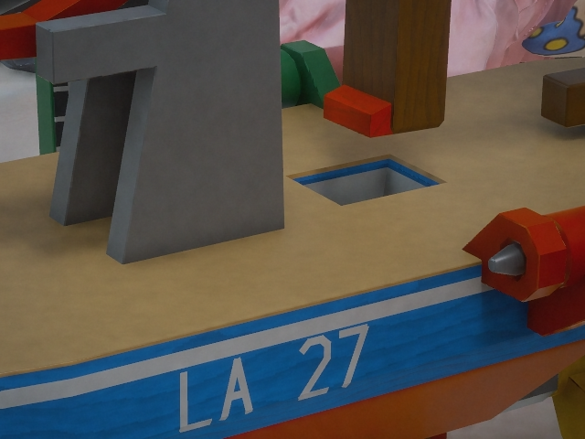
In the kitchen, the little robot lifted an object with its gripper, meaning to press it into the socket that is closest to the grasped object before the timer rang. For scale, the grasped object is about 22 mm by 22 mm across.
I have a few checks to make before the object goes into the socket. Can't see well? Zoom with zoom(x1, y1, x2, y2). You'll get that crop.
zoom(220, 0, 510, 290)
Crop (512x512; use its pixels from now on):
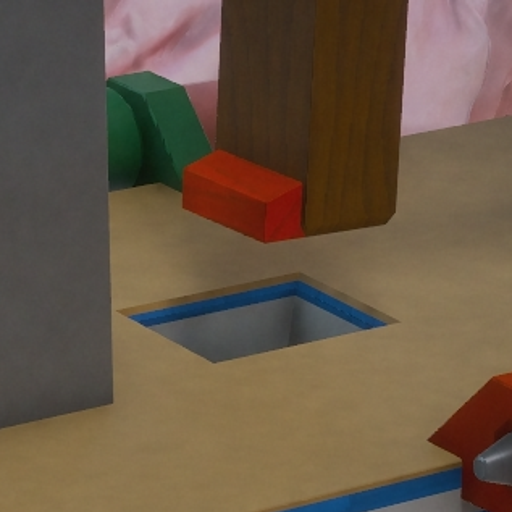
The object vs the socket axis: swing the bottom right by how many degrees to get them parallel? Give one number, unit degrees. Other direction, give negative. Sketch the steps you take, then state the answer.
Bottom at (285, 216)
20 mm back along its center line: (292, 77)
If it were straight, that would be at (289, 79)
The difference has a component of 3.1 px right
At about 7.25 px/mm, that's 3.1 / 7.25 = 0.4 mm
Its rear end leans asin(0.4 / 20) = 1° that way, so its bottom points left
Final answer: +1
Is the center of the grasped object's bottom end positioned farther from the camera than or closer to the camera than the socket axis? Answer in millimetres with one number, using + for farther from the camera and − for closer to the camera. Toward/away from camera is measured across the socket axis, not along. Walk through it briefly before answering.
Bottom at (285, 216), socket at (258, 316)
Gap along the axis ≈ 15.0 mm
Pushed straight in, it lands at (282, 317)
Its miss has a component of 0.9 px closer to the camera
Scale that way ≈ 2.42 px/mm
Offset = 0.9 / 2.42 = 0.4 mm
Final answer: -0.4
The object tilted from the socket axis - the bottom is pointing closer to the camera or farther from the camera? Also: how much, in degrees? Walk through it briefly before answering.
If it were straight, the object would be seen about 71° from end-on
It's seen about 74° from end-on
Its rear end leans 74 - 71 = 3° farther from the camera, so its bottom points closer to the camera
Final answer: 3 degrees closer
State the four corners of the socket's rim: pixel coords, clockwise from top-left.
(117, 310), (299, 272), (399, 321), (214, 362)
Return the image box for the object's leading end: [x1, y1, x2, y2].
[177, 189, 394, 246]
